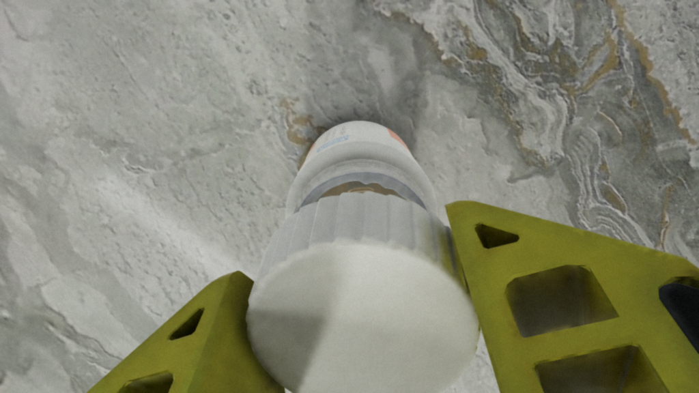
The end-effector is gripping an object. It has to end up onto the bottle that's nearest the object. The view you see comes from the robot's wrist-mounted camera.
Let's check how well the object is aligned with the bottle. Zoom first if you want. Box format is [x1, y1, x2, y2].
[210, 3, 600, 393]
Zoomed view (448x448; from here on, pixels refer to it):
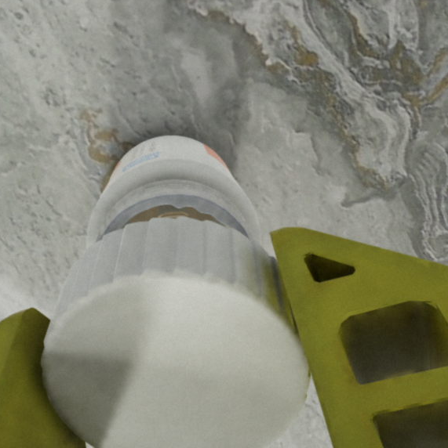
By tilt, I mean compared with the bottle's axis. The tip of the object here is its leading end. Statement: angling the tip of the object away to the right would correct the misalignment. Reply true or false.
false
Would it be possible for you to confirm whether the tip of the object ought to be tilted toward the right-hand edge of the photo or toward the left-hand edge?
It ought to be tilted toward the left-hand edge.
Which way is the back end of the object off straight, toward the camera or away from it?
Away from the camera, by 14°.
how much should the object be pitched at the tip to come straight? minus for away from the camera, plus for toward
-14°
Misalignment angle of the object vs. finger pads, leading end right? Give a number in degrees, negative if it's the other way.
0
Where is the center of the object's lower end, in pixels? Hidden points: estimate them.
(177, 320)
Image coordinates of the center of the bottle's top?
(175, 275)
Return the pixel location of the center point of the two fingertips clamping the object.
(156, 285)
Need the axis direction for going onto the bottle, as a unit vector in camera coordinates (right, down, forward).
[0.01, -0.26, 0.97]
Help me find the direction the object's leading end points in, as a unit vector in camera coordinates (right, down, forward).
[0.06, -0.48, 0.88]
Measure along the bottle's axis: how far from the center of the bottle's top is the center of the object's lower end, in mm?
22.1 mm
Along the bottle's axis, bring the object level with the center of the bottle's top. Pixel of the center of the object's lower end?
(174, 276)
